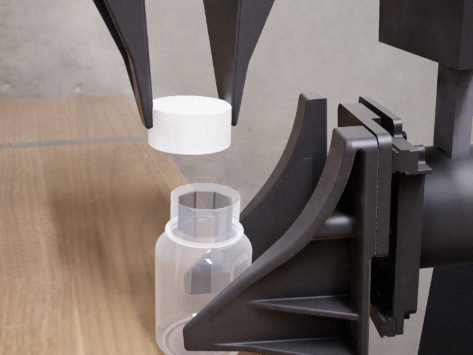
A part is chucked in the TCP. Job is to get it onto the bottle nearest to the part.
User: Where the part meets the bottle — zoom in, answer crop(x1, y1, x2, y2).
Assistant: crop(110, 80, 290, 260)
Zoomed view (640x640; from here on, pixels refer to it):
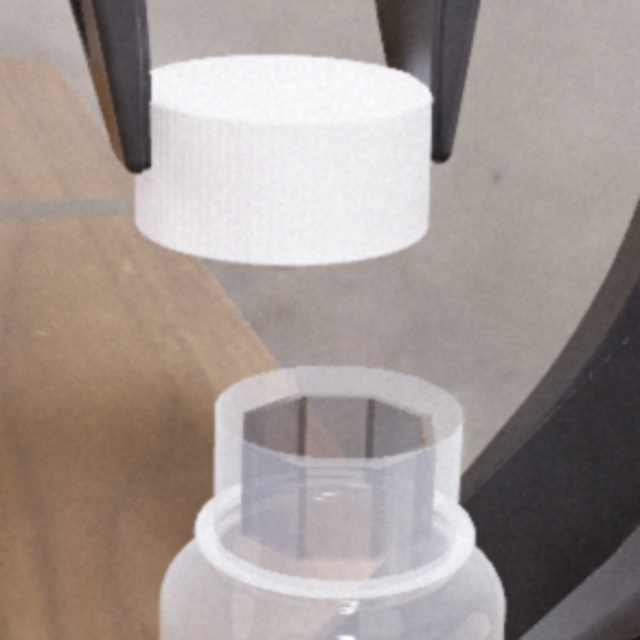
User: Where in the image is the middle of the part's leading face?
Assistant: [282, 222]
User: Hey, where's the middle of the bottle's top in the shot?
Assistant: [338, 428]
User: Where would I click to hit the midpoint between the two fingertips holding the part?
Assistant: [274, 159]
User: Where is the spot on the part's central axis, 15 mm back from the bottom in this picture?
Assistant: [284, 106]
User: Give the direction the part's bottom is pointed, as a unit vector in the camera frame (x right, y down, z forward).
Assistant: [-0.04, 0.94, 0.34]
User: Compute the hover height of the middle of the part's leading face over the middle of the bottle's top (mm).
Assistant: 25 mm
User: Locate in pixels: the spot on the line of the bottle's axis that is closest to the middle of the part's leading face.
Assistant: [342, 240]
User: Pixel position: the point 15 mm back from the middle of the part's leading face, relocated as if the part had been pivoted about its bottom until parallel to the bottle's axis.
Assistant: [284, 107]
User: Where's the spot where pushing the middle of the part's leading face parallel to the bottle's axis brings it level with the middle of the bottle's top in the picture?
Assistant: [280, 405]
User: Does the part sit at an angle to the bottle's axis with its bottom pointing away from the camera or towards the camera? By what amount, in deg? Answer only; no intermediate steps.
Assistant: 0°
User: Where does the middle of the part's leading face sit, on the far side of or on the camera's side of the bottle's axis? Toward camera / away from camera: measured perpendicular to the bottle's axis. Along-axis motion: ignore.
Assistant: far side
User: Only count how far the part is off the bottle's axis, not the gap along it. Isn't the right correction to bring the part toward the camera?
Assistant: Yes
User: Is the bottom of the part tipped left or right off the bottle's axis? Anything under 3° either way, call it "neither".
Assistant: neither
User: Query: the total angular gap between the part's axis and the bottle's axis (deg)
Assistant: 0°
